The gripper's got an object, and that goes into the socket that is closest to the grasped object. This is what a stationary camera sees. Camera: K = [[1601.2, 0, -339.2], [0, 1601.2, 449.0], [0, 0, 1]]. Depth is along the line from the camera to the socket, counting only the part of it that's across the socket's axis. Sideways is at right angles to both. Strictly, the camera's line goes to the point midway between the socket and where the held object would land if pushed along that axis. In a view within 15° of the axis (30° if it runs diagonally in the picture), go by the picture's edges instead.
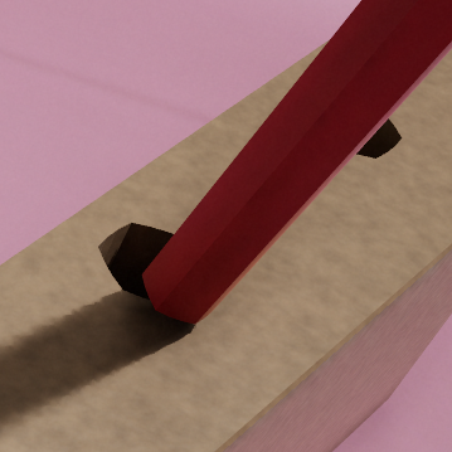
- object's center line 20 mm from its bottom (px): (275, 177)
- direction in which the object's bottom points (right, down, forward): [-0.15, 0.42, 0.89]
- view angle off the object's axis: 40°
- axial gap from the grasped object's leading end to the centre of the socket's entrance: 0.33 cm
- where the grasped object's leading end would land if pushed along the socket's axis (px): (169, 310)

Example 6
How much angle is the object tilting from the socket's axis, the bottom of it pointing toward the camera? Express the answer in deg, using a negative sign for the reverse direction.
-11

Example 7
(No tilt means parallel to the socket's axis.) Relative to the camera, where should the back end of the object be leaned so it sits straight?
Away from the camera

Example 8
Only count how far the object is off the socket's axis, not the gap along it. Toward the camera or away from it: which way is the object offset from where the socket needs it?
Toward
